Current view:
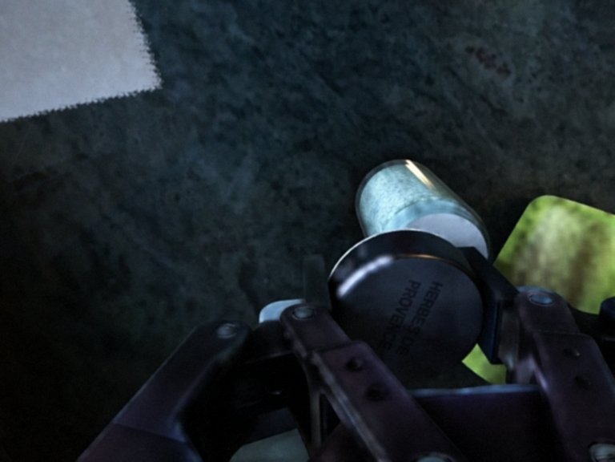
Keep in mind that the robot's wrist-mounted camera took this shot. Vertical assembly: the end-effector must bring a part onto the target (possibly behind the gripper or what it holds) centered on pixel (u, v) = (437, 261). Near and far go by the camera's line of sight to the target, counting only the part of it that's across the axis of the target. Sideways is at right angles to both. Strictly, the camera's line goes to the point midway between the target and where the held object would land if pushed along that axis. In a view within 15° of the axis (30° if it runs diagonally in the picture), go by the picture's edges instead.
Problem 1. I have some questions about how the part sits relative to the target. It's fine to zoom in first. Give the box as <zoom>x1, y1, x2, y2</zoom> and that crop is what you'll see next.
<zoom>230, 100, 550, 420</zoom>
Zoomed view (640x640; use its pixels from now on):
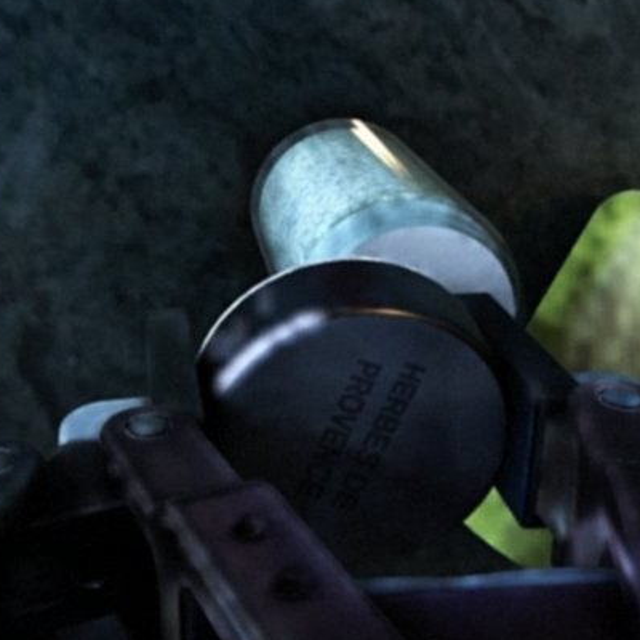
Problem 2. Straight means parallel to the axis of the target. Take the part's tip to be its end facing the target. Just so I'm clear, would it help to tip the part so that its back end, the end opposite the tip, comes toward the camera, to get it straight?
Yes
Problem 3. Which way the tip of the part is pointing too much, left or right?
It points too much to the right.
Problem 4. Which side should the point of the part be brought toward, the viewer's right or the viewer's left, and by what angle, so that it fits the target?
The viewer's left, 3.1°
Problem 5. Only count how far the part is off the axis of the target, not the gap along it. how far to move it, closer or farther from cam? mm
farther, 11.7 mm
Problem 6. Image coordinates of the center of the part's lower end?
(337, 390)
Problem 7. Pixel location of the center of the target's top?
(415, 322)
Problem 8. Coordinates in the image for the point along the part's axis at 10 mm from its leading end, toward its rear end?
(350, 428)
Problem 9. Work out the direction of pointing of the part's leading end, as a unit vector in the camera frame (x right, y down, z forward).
[-0.02, -0.43, 0.90]
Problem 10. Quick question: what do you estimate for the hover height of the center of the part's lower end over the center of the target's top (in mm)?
31.3 mm
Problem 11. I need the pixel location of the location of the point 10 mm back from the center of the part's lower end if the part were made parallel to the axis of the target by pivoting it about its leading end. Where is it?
(350, 420)
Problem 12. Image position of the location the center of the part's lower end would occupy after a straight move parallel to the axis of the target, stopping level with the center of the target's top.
(305, 314)
